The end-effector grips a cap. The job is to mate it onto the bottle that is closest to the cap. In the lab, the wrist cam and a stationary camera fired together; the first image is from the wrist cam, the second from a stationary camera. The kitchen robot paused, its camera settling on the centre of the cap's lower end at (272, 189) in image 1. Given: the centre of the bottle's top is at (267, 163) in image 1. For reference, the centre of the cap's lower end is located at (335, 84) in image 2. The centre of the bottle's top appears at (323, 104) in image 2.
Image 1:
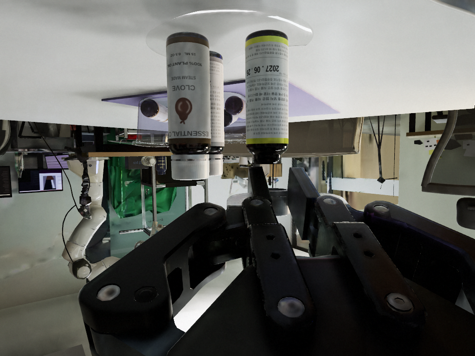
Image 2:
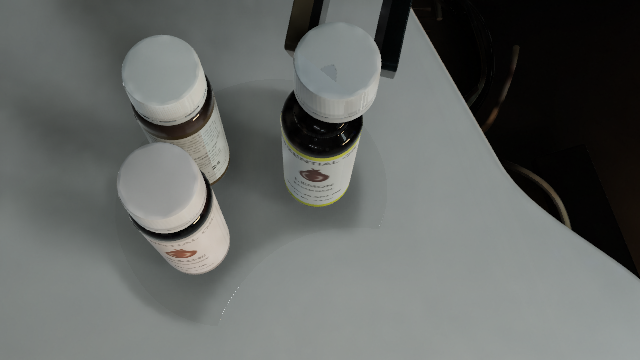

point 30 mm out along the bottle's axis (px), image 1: (267, 216)
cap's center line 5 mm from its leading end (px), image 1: (272, 198)
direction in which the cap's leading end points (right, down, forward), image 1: [0.01, -1.00, -0.05]
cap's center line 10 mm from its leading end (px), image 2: (336, 66)
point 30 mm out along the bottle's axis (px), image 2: (327, 56)
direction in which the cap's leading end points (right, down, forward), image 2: [-0.02, 0.31, 0.95]
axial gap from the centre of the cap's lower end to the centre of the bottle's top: 14.6 mm
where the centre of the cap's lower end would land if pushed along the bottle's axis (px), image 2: (332, 105)
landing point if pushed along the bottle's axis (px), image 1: (272, 163)
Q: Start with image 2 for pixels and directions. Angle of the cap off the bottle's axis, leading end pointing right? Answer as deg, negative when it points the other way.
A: 1
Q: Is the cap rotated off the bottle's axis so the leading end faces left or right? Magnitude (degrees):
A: 1° right
